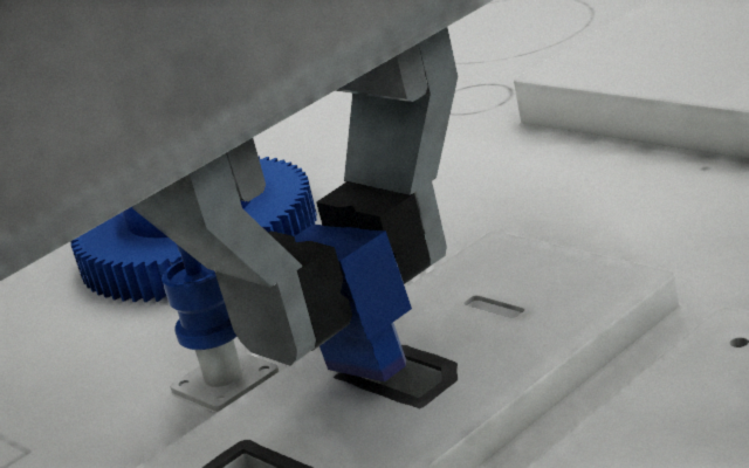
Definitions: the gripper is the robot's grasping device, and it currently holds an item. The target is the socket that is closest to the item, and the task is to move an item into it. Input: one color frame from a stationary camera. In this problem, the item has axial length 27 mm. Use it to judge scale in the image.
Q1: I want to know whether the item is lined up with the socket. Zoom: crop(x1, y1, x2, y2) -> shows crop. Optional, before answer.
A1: crop(230, 200, 490, 460)
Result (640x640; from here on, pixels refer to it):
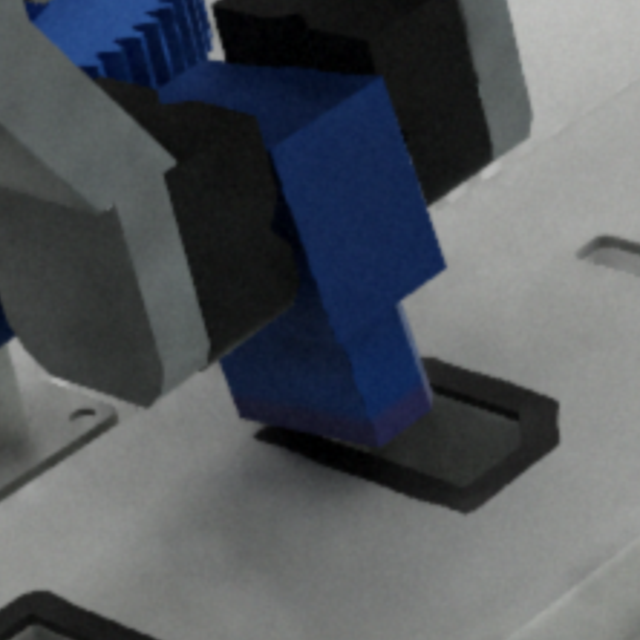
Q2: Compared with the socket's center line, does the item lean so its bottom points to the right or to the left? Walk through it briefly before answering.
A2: Bottom at (343, 407)
20 mm back along its center line: (263, 181)
If it were straight, that would be at (287, 184)
The difference has a component of 23.8 px to the left
At about 13.18 px/mm, that's 23.8 / 13.18 = 1.8 mm
Its rear end leans asin(1.8 / 20) = 5° that way, so its bottom points to the right
=> right
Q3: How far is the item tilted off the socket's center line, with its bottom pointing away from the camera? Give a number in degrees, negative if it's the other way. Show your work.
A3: If it were straight, the item would be seen about 60° from end-on
It's seen about 65° from end-on
Its rear end leans 65 - 60 = 5° further from the camera, so its bottom points nearer to the camera
=> -5
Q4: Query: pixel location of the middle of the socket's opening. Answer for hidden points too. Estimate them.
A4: (423, 426)
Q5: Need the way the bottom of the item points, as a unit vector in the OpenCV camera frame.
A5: [0.30, 0.89, 0.34]
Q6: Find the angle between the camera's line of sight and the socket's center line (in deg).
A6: 59
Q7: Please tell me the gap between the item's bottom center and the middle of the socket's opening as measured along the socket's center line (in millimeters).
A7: 2.6
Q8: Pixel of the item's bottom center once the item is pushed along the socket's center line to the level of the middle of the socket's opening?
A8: (350, 435)
